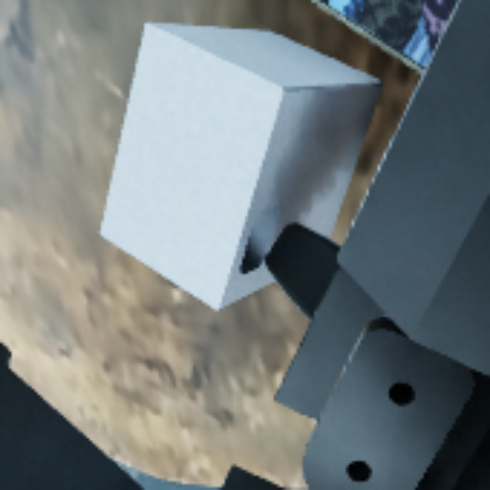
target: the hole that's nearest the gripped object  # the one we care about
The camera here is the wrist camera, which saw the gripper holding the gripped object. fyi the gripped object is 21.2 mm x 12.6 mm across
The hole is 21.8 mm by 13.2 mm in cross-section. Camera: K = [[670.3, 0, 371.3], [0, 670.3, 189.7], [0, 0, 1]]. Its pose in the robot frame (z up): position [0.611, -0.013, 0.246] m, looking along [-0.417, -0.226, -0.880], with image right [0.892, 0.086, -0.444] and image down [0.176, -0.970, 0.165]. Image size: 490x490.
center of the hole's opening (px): [260, 240]
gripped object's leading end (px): [279, 242]
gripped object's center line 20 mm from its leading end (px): [326, 281]
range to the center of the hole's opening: 20.0 cm
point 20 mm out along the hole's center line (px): [315, 272]
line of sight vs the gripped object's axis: 58°
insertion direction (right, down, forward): [-0.84, -0.43, 0.34]
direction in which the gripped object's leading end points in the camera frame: [-0.72, -0.51, 0.48]
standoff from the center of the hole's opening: 5.2 mm
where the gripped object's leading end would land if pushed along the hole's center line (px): [265, 234]

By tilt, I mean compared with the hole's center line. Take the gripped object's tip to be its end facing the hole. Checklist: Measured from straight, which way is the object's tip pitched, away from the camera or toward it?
The tip is pitched 8° away from the camera.

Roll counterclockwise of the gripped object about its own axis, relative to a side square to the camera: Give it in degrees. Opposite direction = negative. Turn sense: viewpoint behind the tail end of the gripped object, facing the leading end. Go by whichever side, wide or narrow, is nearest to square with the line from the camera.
12

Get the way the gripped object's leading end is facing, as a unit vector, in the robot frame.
[-0.93, 0.32, -0.18]

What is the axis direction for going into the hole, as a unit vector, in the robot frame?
[-0.96, 0.27, 0.00]

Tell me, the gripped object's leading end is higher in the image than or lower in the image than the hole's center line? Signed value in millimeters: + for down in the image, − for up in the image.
-2.2

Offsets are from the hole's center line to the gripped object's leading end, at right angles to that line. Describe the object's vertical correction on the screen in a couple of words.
Move it down

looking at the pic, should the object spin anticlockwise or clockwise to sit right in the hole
anticlockwise

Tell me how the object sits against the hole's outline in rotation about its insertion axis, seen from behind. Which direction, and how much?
Clockwise, 21 degrees

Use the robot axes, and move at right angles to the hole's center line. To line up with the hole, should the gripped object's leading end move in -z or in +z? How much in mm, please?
+z, 2.0 mm

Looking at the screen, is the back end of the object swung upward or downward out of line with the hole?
downward
